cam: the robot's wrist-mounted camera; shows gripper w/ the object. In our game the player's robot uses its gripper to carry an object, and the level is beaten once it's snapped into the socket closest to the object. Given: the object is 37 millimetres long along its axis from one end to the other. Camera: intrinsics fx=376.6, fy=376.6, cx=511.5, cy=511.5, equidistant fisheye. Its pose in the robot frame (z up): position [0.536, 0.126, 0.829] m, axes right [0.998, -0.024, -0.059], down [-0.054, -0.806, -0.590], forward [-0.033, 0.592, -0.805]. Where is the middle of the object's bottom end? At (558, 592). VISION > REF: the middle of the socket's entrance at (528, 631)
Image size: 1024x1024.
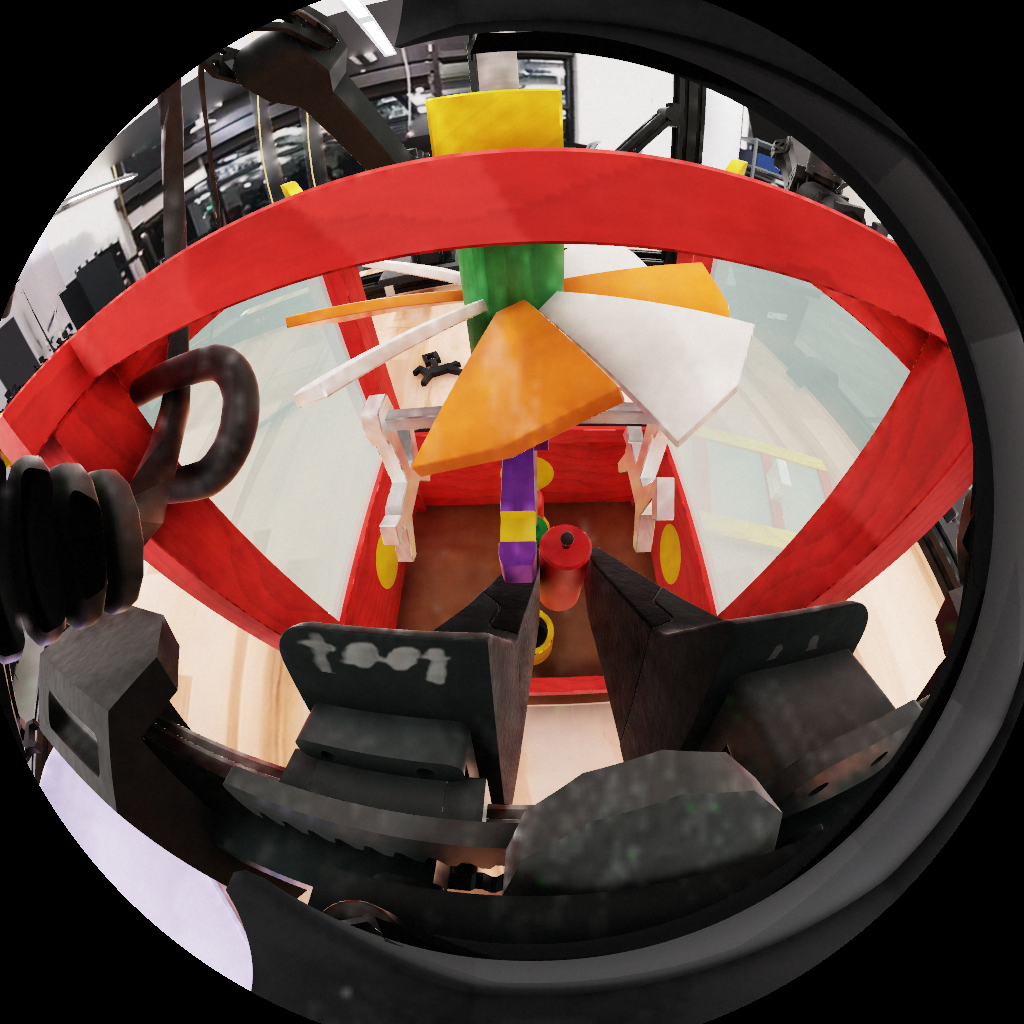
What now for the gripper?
Shift the object 10.3 mm left and 6.1 mm closer to the camera. Then push it straight in.
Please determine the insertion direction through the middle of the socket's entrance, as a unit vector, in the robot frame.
[0.00, 0.00, -1.00]
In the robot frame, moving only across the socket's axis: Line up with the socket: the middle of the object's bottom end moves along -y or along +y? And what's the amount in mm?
5.1 mm -y
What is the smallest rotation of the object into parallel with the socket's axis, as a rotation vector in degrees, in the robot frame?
[-1, -1, 0]
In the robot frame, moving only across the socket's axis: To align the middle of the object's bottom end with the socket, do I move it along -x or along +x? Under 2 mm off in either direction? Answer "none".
-x
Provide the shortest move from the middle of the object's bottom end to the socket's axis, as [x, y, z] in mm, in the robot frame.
[-10.9, -5.1, 0.0]
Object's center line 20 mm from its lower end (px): (562, 565)
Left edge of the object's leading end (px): (537, 591)
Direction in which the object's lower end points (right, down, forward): [0.04, 0.57, 0.82]
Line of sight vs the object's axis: 23 degrees
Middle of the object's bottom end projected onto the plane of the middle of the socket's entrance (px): (555, 617)
